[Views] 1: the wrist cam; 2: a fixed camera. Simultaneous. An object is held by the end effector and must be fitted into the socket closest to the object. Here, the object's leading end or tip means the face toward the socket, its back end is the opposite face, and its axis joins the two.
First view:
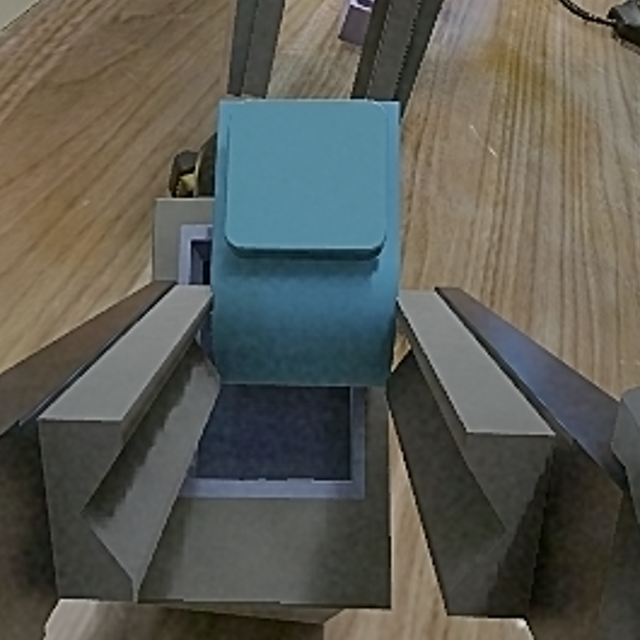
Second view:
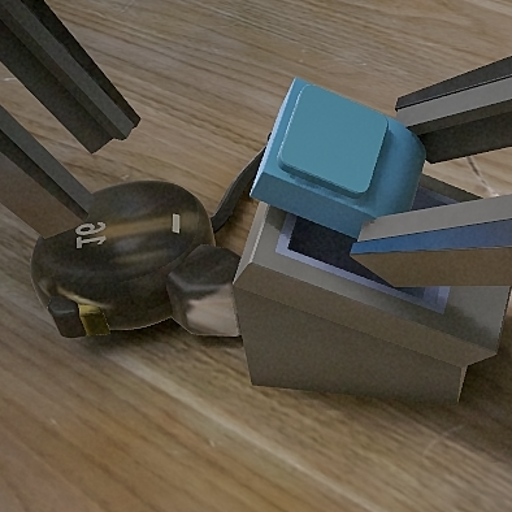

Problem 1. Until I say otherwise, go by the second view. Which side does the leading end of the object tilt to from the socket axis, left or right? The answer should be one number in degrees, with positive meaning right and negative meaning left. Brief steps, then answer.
Leading end at [338, 180]
20 mm back along its center line: [358, 154]
If it were straight, that would be at [359, 155]
The difference has a component of 0.8 px left
At about 3.37 px/mm, that's 0.8 / 3.37 = 0.2 mm
Its back end leans asin(0.2 / 20) = 1° that way, so its leading end points right
Answer: +1

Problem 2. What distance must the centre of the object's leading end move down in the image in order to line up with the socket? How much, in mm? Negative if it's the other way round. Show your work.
Leading end at [338, 180], socket at [376, 228]
Gap along the axis ≈ 5.7 mm
Pushed straight in, it lands at [333, 187]
Its miss has a component of 36.0 px up in the image
Scale that way ≈ 3.05 px/mm
Offset = 36.0 / 3.05 = 11.8 mm
Answer: +11.8

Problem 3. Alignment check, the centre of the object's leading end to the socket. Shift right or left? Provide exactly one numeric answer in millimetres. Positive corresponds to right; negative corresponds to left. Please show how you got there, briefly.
Leading end at [338, 180], socket at [376, 228]
Gap along the axis ≈ 5.7 mm
Pushed straight in, it lands at [333, 187]
Its miss has a component of 44.0 px left
Scale that way ≈ 3.08 px/mm
Offset = 44.0 / 3.08 = 14.3 mm
Answer: +14.3

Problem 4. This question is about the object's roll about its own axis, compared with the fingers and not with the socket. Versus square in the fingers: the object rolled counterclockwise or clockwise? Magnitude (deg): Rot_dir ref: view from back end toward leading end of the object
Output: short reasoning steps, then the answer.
Across its leading end, its midline runs from [265, 151] to [409, 209]
Square in the fingers, that would run from [265, 150] to [408, 209]
So it's rolled about 0°
Answer: 0 deg

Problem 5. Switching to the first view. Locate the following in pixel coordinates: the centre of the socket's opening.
[269, 356]

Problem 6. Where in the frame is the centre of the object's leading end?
[306, 266]

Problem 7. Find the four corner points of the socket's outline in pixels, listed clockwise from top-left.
[190, 239], [352, 237], [353, 481], [182, 479]

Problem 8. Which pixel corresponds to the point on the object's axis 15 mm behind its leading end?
[305, 238]

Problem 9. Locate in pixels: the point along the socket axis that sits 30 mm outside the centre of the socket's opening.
[254, 323]

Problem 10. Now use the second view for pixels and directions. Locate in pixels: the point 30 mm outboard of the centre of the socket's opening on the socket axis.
[412, 195]

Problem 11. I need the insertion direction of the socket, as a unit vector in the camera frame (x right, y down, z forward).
[-0.31, 0.22, 0.93]

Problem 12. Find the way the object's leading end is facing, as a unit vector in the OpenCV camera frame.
[-0.29, 0.24, 0.92]

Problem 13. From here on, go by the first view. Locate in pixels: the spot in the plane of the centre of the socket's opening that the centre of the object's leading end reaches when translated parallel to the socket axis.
[306, 275]
